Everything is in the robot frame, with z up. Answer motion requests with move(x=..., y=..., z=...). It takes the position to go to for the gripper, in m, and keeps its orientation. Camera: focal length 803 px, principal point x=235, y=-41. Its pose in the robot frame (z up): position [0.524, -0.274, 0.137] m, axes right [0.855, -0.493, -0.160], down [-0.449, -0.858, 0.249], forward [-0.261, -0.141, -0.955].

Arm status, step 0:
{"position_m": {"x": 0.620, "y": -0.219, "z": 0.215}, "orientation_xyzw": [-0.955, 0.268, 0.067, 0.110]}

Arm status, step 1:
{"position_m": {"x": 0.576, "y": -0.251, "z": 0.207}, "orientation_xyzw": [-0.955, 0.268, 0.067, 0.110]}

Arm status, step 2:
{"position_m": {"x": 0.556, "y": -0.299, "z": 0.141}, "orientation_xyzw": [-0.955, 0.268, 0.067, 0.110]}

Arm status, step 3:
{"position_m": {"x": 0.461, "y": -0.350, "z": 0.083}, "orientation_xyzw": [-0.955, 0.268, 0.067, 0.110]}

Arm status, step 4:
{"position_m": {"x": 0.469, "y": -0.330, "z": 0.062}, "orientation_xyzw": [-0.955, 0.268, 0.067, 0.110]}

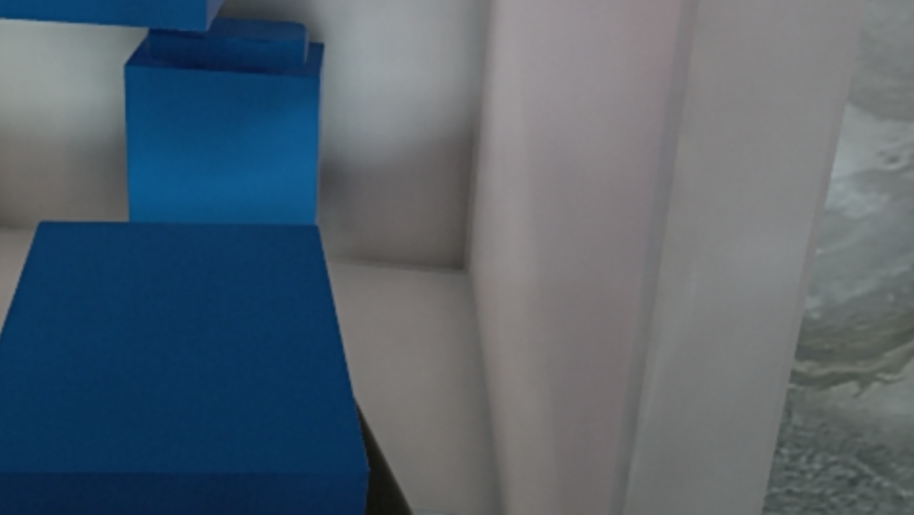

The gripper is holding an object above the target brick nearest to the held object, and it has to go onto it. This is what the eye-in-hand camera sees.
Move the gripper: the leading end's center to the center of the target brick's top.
move(x=0.469, y=-0.327, z=0.024)
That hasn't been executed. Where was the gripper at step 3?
{"x": 0.461, "y": -0.350, "z": 0.083}
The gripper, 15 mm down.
move(x=0.469, y=-0.330, z=0.047)
